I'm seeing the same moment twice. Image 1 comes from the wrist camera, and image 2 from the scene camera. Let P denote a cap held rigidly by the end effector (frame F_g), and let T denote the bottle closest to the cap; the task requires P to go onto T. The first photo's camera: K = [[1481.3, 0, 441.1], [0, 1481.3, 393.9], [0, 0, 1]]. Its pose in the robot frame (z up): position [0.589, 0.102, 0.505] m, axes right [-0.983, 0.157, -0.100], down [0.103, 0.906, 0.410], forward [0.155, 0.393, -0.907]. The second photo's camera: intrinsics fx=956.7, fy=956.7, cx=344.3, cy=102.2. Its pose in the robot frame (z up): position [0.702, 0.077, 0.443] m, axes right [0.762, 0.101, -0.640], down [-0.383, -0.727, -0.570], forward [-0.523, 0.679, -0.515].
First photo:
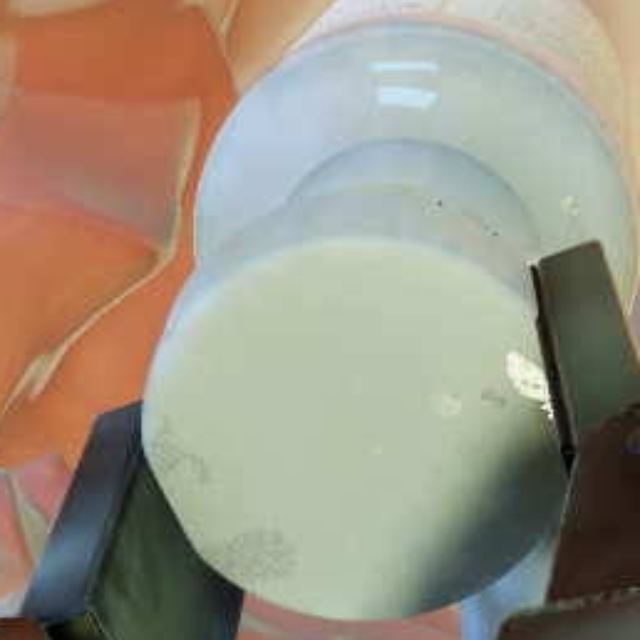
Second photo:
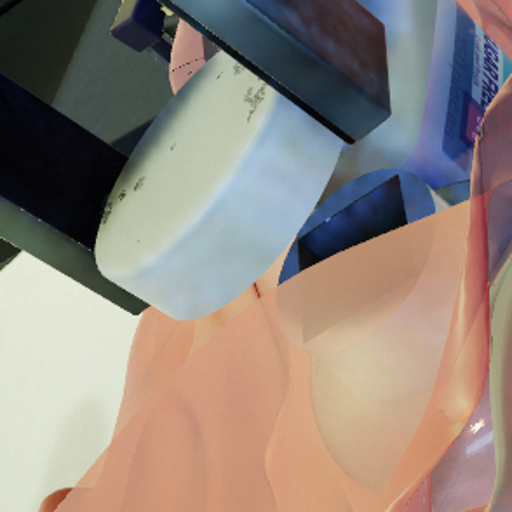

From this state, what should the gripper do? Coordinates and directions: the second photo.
Swing the cap's back end 7° toward the camera, pivoting on its leading end. Then guide it straight on.
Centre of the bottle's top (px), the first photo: x=389, y=320
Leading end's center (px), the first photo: x=365, y=387
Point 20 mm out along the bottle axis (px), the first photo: x=362, y=395
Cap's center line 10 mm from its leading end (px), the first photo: x=362, y=436
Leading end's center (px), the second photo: x=248, y=190
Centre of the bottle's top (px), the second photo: x=352, y=255
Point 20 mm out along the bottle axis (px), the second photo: x=260, y=185
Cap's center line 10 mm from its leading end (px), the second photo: x=192, y=151
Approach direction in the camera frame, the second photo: [0.64, 0.57, 0.52]
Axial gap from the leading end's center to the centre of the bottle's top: 21.4 mm
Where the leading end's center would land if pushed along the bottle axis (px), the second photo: x=347, y=265
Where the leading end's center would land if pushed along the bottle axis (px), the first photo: x=394, y=307
